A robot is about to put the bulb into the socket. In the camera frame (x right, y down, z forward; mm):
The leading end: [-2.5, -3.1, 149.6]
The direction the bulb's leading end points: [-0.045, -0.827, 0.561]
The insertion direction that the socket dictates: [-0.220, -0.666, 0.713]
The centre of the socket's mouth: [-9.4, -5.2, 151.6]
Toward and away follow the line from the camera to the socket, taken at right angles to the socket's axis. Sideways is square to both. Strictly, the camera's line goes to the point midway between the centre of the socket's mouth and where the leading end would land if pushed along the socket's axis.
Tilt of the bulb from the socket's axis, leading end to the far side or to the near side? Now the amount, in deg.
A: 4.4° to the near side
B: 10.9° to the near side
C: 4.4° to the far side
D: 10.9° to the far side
B
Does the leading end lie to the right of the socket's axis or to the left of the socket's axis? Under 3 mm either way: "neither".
right
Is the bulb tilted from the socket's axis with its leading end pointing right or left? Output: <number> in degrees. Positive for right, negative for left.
+12.0
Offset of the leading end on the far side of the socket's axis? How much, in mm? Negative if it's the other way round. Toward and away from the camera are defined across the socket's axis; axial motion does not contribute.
+1.3
